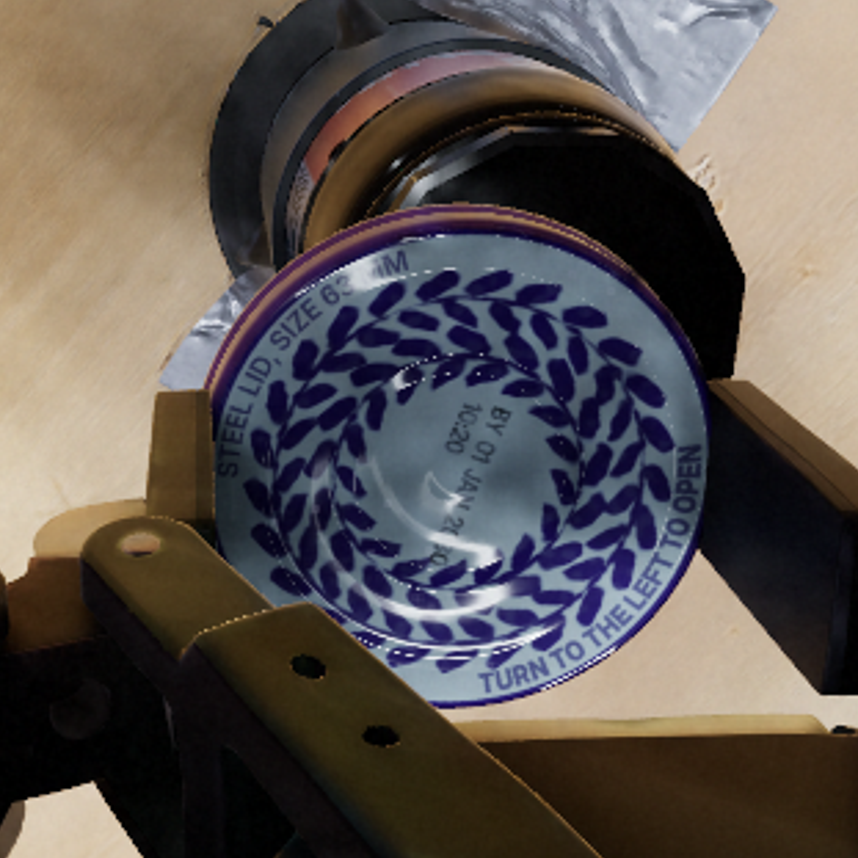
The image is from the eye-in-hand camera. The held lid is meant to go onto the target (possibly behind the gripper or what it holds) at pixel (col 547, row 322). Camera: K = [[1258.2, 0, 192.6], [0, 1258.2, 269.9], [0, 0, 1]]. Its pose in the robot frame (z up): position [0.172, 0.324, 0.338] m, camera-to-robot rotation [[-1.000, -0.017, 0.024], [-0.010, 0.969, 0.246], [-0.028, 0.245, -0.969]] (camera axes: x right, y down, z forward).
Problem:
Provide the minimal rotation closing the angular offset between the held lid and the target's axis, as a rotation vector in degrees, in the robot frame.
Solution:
[-1, 2, 0]
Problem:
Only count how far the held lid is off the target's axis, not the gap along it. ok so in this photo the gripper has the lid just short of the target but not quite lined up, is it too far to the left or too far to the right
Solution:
too far to the left
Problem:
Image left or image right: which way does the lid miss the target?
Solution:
Image left
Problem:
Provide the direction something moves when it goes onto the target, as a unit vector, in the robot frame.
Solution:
[0.00, 0.00, -1.00]
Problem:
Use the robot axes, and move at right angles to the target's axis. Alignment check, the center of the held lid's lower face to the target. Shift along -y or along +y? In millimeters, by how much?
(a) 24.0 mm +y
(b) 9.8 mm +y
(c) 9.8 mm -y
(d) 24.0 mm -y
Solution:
c
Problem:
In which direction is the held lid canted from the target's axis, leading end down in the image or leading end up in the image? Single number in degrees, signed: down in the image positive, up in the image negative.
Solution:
1
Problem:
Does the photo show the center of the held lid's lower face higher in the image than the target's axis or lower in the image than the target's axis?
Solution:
Lower
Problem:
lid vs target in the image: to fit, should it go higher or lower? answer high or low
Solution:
high
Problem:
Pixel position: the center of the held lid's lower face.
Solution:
(446, 454)
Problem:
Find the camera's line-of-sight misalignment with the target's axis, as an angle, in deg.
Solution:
22 degrees
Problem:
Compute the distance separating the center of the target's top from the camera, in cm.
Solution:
19.9 cm
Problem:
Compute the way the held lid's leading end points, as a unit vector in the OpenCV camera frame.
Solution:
[-0.01, -0.23, 0.97]
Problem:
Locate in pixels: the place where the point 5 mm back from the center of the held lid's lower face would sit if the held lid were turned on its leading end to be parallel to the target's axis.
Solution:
(453, 469)
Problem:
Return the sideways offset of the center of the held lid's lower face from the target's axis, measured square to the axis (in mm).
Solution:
21.9 mm
